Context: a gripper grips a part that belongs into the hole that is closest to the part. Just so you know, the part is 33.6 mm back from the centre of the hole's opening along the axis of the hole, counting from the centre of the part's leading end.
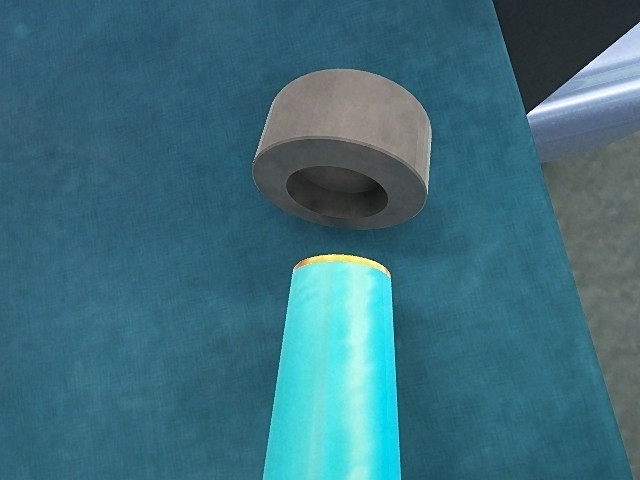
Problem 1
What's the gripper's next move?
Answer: Swing the part's back end 5.8° left and 11.0° away from the camera, pivoting on its leading end. Move the part 8.3 mm left and 7.1 mm toward the camera. Then slide it straight in.
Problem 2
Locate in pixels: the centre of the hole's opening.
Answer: (336, 196)
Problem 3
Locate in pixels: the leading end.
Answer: (340, 275)
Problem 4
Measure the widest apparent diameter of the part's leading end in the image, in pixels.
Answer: 97 px
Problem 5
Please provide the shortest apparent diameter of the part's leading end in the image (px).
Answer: 38 px
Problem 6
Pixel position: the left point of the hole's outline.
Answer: (286, 188)
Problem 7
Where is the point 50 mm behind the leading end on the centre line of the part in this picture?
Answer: (334, 411)
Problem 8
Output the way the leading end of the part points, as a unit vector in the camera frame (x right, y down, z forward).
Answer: [0.08, -0.86, 0.49]
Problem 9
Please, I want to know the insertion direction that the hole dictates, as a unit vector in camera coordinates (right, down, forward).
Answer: [0.19, -0.93, 0.32]
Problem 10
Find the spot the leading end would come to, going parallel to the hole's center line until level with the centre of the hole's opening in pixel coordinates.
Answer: (352, 206)
